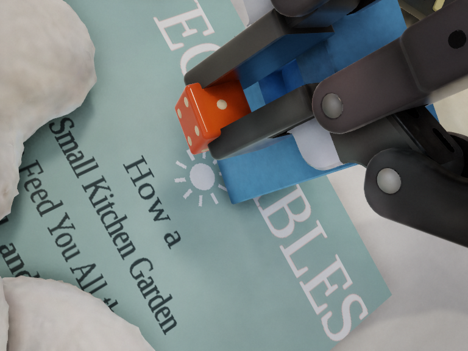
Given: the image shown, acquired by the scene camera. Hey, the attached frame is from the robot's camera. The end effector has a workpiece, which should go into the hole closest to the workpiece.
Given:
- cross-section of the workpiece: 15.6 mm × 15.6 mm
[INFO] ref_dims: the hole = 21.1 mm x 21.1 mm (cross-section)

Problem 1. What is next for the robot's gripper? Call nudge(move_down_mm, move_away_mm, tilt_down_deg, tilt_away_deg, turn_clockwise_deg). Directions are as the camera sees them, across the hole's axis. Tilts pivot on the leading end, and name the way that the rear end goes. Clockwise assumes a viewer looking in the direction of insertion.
nudge(-0.4, 0.0, -2, -7, 6)

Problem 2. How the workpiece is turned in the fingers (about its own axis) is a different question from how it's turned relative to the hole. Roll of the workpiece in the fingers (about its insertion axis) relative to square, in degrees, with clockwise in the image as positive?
-5°

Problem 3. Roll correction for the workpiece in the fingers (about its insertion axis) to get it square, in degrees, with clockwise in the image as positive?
5°

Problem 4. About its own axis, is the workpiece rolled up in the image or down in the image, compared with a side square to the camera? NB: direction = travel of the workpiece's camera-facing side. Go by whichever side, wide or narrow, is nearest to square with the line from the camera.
up
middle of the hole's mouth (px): [284, 96]
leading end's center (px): [239, 108]
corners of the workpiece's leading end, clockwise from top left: [238, 71], [258, 124], [240, 142], [221, 94]
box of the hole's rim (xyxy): [255, 48, 316, 140]
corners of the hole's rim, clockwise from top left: [255, 75], [292, 48], [316, 121], [277, 140]
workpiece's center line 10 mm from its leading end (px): [206, 117]
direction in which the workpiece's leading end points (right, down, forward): [0.89, -0.28, 0.37]
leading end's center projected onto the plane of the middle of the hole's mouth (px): [284, 98]
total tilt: 7°
